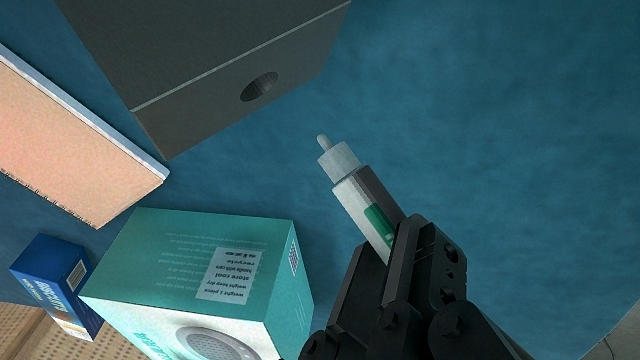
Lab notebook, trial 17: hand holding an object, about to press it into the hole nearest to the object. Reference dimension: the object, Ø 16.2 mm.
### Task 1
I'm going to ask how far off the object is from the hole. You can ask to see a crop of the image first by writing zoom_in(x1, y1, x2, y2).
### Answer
zoom_in(190, 40, 450, 300)
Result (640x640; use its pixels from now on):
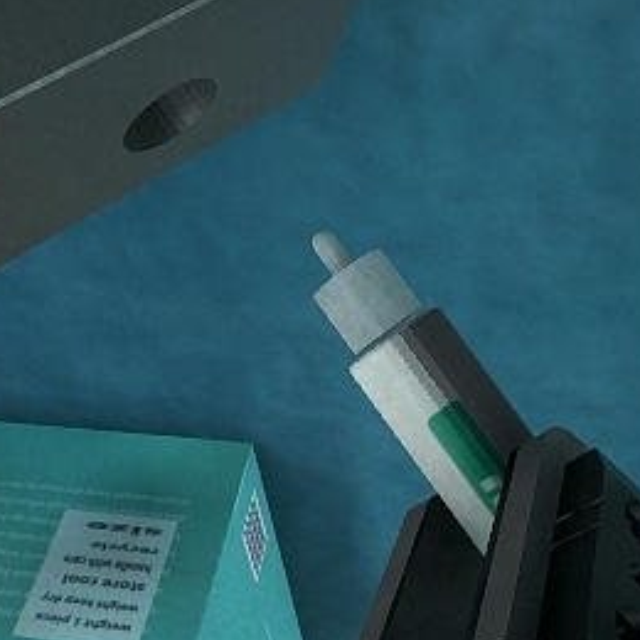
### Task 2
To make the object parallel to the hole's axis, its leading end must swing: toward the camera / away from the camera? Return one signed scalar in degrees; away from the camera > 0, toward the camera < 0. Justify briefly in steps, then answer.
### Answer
If it were straight, the object would be seen about 80° from end-on
It's seen about 80° from end-on
Its rear end leans 80 - 80 = 0°
Answer: 0
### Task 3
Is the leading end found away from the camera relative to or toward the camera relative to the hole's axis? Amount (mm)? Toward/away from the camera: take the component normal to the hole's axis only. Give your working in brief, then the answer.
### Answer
Leading end at (317, 232), hole at (171, 116)
Gap along the axis ≈ 28.5 mm
Pushed straight in, it lands at (207, 81)
Its miss has a component of 5.7 px toward the camera
Scale that way ≈ 2.47 px/mm
Offset = 5.7 / 2.47 = 2.3 mm
Answer: Toward, 2.3 mm
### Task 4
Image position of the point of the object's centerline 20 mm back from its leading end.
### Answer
(396, 341)
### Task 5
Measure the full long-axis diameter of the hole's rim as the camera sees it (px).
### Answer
112 px
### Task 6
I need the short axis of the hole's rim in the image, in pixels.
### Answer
42 px
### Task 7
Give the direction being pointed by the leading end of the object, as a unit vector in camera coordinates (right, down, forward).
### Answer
[-0.58, -0.81, 0.07]
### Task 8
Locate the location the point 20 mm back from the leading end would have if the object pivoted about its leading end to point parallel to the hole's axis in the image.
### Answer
(395, 341)
